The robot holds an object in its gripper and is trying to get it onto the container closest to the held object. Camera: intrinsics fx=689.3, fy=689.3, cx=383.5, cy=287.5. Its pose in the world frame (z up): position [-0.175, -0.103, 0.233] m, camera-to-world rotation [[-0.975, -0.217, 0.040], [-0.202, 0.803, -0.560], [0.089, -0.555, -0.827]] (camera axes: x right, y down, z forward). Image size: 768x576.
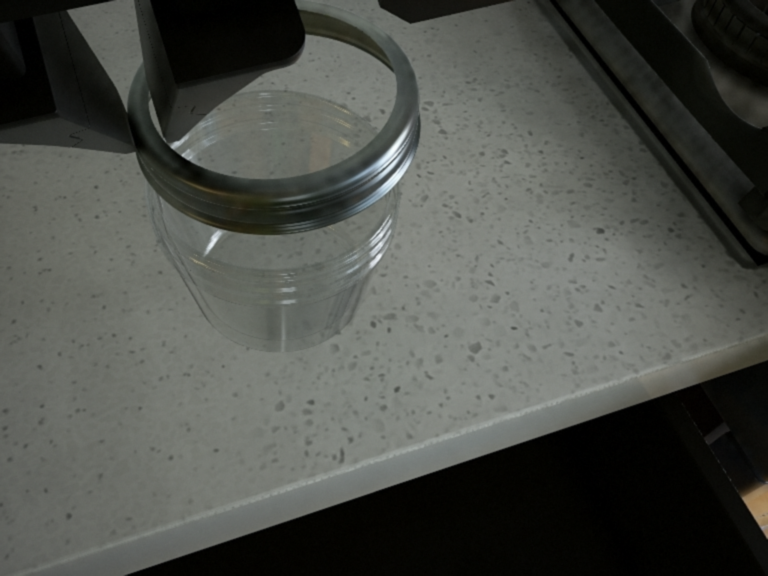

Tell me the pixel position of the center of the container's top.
(275, 171)
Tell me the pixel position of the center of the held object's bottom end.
(279, 123)
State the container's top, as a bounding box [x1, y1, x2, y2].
[145, 87, 399, 274]
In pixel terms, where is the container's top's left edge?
(144, 175)
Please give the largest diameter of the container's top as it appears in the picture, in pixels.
255
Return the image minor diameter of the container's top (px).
186
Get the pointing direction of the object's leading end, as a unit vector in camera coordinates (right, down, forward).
[-0.02, 0.53, 0.85]
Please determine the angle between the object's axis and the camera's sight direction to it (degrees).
46
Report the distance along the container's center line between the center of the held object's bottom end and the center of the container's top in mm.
14 mm
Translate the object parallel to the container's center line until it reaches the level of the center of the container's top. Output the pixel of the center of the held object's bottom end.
(280, 154)
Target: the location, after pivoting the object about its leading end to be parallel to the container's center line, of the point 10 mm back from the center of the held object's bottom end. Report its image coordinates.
(278, 98)
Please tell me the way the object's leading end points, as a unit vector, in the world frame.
[-0.06, -0.04, -1.00]
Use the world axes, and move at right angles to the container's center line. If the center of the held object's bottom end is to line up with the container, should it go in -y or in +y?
+y
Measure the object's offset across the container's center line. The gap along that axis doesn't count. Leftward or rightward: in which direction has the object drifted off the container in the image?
Rightward
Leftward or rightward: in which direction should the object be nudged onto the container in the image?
Leftward
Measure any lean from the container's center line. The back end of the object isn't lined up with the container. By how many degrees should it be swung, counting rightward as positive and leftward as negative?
+4°
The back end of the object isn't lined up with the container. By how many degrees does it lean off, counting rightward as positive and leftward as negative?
-4°
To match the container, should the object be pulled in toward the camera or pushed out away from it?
Pulled in
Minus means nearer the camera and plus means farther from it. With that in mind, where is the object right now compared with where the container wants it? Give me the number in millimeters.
+8 mm
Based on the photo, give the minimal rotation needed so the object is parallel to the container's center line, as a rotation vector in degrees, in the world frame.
[2, -4, 0]
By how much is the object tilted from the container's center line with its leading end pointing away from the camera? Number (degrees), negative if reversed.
1
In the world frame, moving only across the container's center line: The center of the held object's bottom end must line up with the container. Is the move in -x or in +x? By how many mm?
0 mm
